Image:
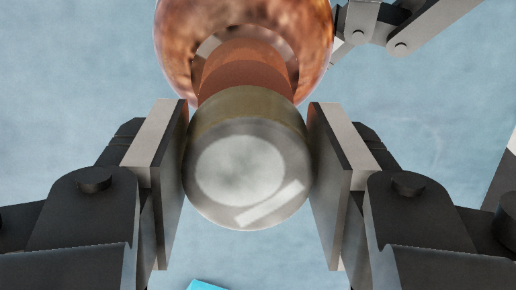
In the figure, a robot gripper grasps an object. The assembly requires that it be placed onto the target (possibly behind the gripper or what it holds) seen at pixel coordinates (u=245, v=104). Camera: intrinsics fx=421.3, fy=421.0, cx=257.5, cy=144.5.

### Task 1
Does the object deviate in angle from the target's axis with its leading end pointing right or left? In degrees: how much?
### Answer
0°
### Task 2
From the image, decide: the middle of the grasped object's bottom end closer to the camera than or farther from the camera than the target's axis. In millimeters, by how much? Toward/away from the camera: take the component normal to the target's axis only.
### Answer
farther, 7 mm
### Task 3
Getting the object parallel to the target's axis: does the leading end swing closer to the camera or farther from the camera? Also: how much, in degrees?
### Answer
closer, 7°
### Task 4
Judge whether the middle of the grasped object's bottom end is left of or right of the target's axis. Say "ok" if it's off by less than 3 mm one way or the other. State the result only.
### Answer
ok
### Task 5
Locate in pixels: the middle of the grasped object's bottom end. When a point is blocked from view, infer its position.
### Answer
[247, 143]
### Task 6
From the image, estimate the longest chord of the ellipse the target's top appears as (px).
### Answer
96 px
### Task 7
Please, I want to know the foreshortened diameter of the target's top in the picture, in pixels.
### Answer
86 px
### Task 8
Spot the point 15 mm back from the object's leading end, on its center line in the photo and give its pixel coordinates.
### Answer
[248, 172]
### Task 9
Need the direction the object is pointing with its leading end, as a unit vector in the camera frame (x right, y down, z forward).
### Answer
[-0.04, -0.43, 0.90]
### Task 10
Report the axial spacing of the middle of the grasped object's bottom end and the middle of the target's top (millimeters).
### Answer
8 mm
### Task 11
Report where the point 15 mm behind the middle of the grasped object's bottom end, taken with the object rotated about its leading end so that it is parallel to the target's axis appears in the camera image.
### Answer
[248, 179]
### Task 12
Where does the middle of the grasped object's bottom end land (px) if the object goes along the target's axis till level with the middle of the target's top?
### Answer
[246, 127]
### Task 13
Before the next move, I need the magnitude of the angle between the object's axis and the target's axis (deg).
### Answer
7°
